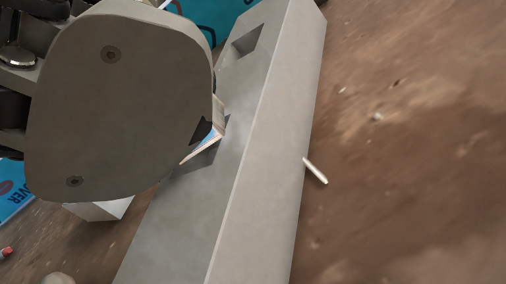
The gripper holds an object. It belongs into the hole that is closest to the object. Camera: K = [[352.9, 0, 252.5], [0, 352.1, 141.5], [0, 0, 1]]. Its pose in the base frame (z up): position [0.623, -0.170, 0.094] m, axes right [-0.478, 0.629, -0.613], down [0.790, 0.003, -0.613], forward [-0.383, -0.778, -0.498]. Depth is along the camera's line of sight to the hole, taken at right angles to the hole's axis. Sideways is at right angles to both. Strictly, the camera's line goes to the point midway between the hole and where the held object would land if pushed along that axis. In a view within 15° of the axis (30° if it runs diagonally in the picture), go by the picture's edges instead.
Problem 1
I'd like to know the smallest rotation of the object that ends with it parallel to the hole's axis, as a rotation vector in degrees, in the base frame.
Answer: [2, 2, 0]
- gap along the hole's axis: 2.1 mm
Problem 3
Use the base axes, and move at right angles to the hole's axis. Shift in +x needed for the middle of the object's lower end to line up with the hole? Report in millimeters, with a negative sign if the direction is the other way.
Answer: 4.3
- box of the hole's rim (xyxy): [168, 113, 231, 180]
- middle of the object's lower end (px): (202, 133)
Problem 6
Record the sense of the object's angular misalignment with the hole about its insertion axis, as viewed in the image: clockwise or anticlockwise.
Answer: anticlockwise
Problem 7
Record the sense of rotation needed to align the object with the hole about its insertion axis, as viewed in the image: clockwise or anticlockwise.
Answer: clockwise
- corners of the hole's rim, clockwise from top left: (190, 132), (231, 113), (212, 164), (168, 180)
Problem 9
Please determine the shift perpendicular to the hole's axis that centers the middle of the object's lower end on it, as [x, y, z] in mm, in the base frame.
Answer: [4.3, -0.4, 0.0]
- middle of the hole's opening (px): (200, 146)
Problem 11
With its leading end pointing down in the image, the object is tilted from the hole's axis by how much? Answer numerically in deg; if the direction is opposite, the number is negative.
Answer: 3
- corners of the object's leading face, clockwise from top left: (184, 131), (223, 104), (225, 135), (179, 165)
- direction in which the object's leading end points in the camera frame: [0.58, 0.64, 0.50]
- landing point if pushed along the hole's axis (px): (207, 137)
